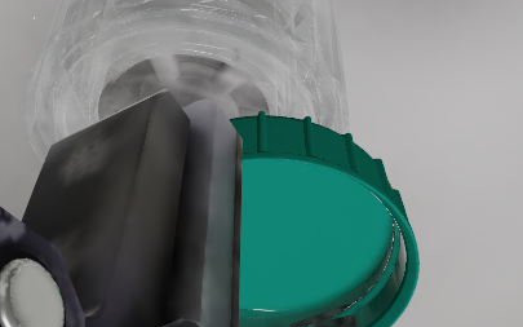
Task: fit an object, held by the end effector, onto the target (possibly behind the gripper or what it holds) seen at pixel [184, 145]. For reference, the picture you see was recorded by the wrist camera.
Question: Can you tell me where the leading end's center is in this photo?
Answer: [263, 218]
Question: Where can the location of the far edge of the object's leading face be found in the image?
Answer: [254, 312]
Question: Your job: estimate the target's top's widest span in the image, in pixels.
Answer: 267 px
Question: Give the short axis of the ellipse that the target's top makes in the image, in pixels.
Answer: 185 px
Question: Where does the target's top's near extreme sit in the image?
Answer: [184, 41]
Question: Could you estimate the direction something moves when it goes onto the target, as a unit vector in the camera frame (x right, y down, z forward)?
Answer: [0.04, -0.69, 0.73]
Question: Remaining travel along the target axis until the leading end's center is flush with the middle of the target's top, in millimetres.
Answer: 4.8 mm
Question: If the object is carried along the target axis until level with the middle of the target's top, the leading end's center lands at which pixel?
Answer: [263, 193]
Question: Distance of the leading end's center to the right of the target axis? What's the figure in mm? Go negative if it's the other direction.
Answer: 11.9
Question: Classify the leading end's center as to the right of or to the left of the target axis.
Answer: Right
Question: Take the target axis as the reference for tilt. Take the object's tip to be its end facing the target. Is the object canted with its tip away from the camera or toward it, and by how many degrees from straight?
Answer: Tip away from the camera, 10°
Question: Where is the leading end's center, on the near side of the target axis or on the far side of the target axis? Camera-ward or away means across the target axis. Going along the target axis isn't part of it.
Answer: Far side
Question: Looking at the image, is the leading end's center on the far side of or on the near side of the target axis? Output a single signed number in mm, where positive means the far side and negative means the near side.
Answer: 9.5
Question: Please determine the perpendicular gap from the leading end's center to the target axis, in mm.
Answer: 15.2 mm
